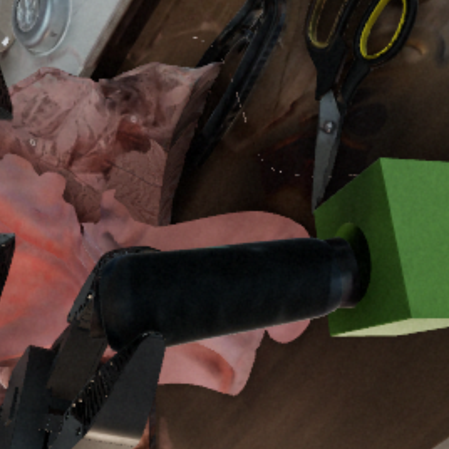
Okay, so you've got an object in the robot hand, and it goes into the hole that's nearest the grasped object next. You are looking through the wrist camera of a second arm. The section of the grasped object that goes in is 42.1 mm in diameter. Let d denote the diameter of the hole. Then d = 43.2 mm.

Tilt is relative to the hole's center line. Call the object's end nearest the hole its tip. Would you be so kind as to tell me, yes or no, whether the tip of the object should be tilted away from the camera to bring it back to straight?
Yes
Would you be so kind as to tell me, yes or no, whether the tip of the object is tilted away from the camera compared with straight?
No
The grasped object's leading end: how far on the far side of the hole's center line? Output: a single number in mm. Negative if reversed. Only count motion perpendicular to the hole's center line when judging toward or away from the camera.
-5
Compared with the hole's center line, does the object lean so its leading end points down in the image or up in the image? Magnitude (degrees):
up, 8.8 degrees
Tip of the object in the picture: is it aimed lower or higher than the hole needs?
higher
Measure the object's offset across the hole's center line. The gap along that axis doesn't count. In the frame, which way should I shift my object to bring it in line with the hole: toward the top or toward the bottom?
top
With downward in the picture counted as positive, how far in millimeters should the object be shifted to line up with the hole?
-5 mm
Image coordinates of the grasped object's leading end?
(346, 271)
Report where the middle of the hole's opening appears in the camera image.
(349, 262)
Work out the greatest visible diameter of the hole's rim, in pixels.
81 px
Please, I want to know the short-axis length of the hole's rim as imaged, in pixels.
40 px
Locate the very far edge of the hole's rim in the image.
(331, 262)
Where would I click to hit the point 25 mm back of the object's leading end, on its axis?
(300, 278)
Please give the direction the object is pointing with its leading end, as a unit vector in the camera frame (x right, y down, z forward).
[0.99, -0.12, 0.10]
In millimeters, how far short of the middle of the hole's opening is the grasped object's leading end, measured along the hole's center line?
5 mm
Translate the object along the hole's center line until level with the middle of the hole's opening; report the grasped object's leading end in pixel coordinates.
(354, 271)
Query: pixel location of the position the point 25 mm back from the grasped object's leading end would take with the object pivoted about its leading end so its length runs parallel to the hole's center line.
(301, 270)
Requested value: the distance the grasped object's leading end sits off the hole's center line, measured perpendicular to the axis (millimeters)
7 mm
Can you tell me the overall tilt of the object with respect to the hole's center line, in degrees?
11.0 degrees
